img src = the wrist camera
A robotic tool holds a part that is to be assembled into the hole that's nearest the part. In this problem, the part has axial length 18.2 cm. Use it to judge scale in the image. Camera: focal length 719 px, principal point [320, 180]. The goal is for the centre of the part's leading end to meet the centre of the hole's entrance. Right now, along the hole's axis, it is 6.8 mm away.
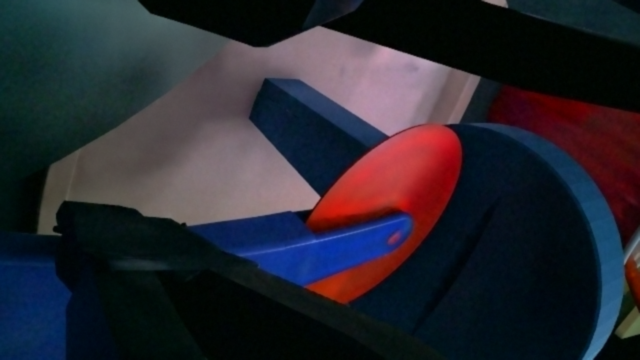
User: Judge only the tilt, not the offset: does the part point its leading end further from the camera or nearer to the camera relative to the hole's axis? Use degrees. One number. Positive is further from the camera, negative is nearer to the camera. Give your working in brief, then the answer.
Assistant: If it were straight, the part would be seen about 31° from end-on
It's seen about 33° from end-on
Its back end leans 33 - 31 = 2° further from the camera, so its leading end points nearer to the camera
Answer: -2

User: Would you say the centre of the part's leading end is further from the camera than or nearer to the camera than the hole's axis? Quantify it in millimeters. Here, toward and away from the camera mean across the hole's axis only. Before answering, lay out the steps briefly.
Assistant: Leading end at [441, 213], hole at [453, 269]
Gap along the axis ≈ 6.8 mm
Pushed straight in, it lands at [452, 210]
Its miss has a component of 16.2 px nearer to the camera
Scale that way ≈ 2.92 px/mm
Offset = 16.2 / 2.92 = 5.5 mm
Answer: 5.5 mm nearer
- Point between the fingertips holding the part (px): [83, 282]
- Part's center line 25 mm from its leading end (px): [389, 219]
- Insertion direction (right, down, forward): [0.64, -0.08, 0.77]
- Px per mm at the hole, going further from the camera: 2.9
